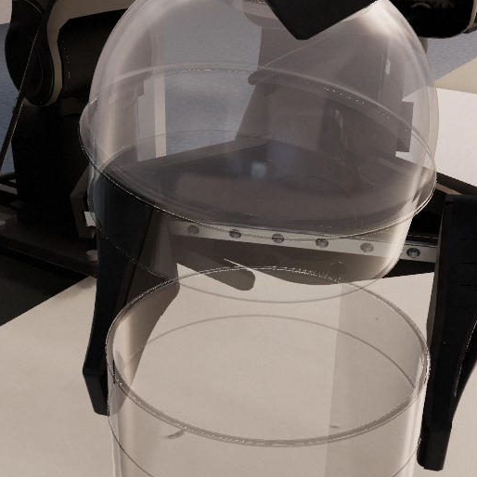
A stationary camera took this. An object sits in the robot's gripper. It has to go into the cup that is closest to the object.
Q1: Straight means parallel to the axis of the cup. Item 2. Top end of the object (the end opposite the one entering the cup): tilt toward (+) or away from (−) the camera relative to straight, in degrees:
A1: 8°
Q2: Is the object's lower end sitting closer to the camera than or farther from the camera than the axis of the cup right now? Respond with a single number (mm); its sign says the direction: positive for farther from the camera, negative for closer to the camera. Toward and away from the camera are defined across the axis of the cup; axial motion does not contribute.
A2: 6
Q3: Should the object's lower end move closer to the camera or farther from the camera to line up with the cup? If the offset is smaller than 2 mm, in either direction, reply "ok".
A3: closer
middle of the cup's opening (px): [266, 339]
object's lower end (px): [247, 203]
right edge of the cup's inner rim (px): [421, 345]
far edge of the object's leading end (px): [253, 134]
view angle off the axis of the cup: 57°
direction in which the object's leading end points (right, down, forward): [-0.12, 0.83, 0.54]
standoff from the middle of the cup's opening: 37 mm
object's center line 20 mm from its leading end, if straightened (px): [249, 128]
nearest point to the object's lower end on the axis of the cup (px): [271, 212]
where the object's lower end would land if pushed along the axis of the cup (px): [244, 327]
